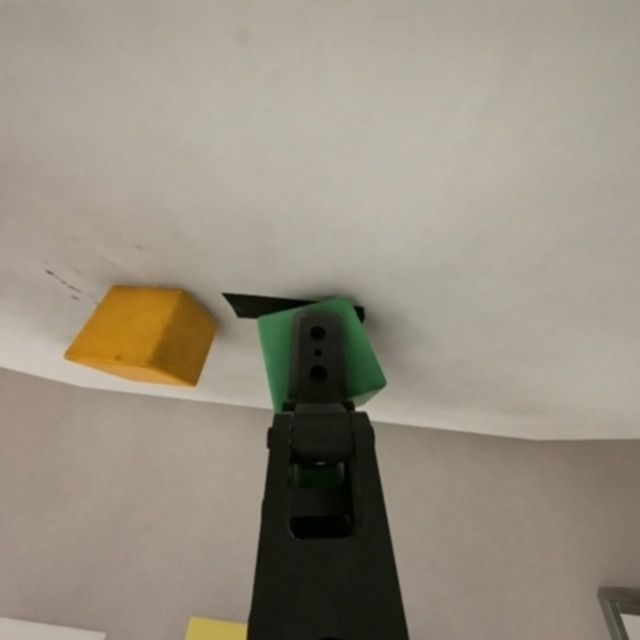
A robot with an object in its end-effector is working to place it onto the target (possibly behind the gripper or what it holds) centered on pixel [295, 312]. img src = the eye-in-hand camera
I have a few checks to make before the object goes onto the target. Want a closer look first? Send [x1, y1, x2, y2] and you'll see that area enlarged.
[170, 150, 510, 490]
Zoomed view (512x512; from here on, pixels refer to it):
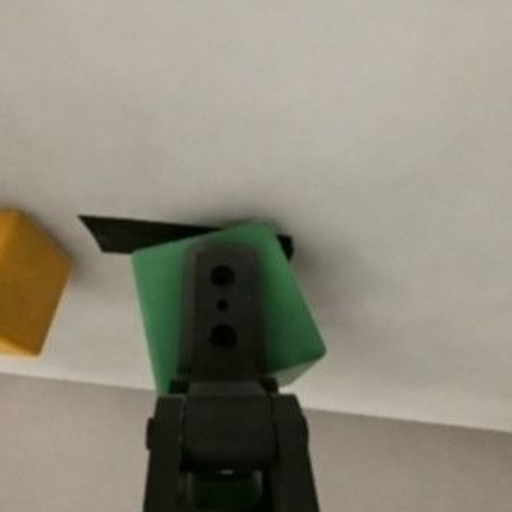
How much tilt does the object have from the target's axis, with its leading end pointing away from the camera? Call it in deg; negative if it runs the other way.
+4
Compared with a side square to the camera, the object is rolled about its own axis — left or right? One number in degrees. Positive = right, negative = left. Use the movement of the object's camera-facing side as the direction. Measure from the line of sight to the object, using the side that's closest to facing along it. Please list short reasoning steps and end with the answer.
Across its leading end, its midline runs from (142, 282) to (260, 252)
Square to the camera, that would run from (143, 285) to (260, 249)
So it's rolled about 7° right
Final answer: +7
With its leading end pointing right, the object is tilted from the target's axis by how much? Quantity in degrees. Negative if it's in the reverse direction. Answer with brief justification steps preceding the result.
Leading end at (203, 266)
10 mm back along its center line: (210, 289)
If it were straight, that would be at (199, 290)
The difference has a component of 10.4 px right
At about 2.69 px/mm, that's 10.4 / 2.69 = 3.9 mm
Its rear end leans asin(3.9 / 10) = 23° that way, so its leading end points left
Final answer: -23
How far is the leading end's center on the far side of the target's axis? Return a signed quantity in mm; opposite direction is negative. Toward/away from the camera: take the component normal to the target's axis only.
-6.8
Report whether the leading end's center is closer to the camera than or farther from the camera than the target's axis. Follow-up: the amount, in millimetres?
6.8 mm closer
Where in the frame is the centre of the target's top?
(189, 244)
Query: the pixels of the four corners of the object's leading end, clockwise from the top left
(128, 249), (268, 217), (253, 278), (151, 305)
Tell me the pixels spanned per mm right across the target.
2.4
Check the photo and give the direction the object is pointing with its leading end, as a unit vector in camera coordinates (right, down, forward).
[-0.29, -0.83, 0.47]
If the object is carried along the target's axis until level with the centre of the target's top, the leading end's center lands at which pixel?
(207, 239)
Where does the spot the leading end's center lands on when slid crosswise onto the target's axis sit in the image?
(184, 271)
